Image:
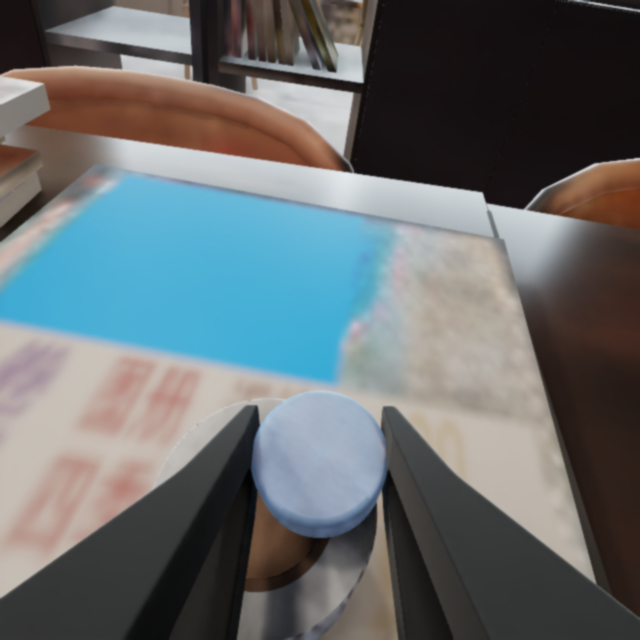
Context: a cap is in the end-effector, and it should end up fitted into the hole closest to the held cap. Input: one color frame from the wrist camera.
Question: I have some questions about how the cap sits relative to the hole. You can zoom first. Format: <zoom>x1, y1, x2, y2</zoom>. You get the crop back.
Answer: <zoom>170, 250, 560, 640</zoom>
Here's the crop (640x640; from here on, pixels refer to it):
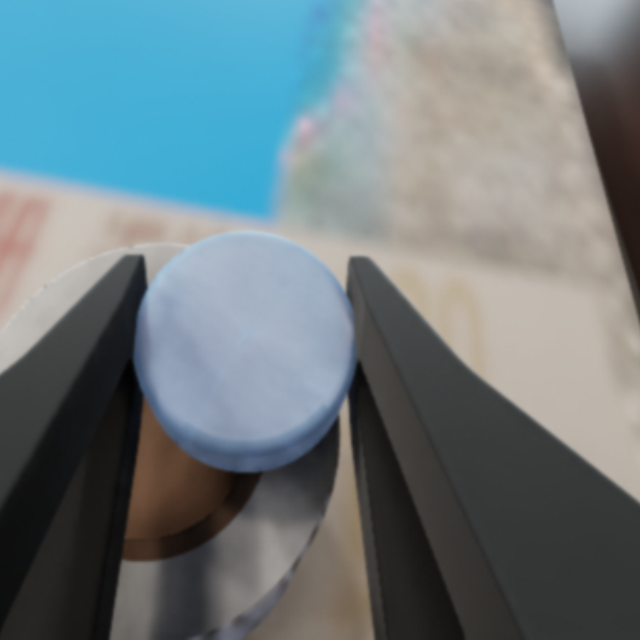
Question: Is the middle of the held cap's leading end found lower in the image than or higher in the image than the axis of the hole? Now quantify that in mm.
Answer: 7.5 mm higher
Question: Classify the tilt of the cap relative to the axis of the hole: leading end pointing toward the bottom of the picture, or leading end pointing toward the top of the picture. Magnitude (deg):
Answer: 1 deg down
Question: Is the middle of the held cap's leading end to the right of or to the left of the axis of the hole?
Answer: Right
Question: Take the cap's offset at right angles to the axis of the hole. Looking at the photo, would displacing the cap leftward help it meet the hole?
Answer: Yes
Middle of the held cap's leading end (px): (246, 361)
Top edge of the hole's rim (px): (156, 318)
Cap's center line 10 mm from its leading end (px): (245, 344)
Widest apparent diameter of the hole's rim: 224 px
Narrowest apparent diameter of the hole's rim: 203 px
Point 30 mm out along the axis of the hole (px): (114, 379)
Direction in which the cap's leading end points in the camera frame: [0.01, 0.52, 0.85]
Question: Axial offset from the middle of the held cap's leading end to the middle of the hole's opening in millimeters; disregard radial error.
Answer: Unclear from nearly end-on: probably 3 to 17 mm. A look from the side would help.
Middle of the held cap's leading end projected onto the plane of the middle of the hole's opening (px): (247, 369)
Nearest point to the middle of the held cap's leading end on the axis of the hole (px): (144, 415)
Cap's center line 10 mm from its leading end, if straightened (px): (244, 345)
